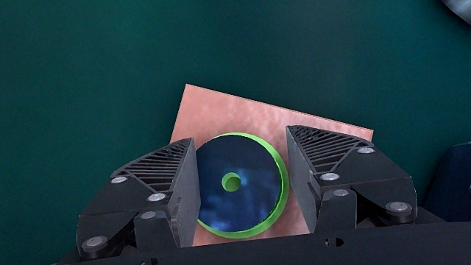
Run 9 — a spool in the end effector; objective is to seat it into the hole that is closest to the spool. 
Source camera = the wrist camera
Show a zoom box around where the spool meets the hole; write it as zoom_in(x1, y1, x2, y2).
zoom_in(150, 75, 340, 265)
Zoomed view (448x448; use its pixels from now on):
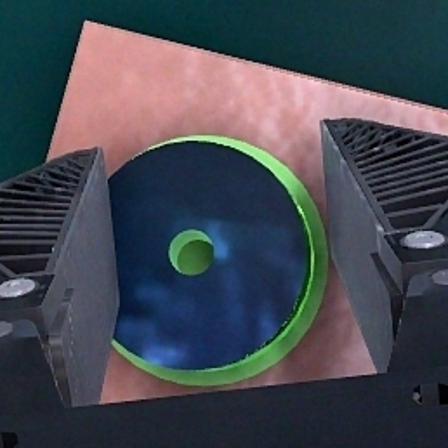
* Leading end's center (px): [198, 260]
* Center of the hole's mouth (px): [203, 259]
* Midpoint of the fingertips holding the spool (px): [188, 204]
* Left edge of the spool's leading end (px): [93, 260]
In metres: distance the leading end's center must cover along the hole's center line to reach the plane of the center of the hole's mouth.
Hard to tell from nearly end-on: about 0.0020 to 0.0220 m. A side view would settle it.
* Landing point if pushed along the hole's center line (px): [199, 259]
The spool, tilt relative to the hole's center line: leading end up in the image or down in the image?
Down
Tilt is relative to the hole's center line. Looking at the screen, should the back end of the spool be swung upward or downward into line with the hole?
downward
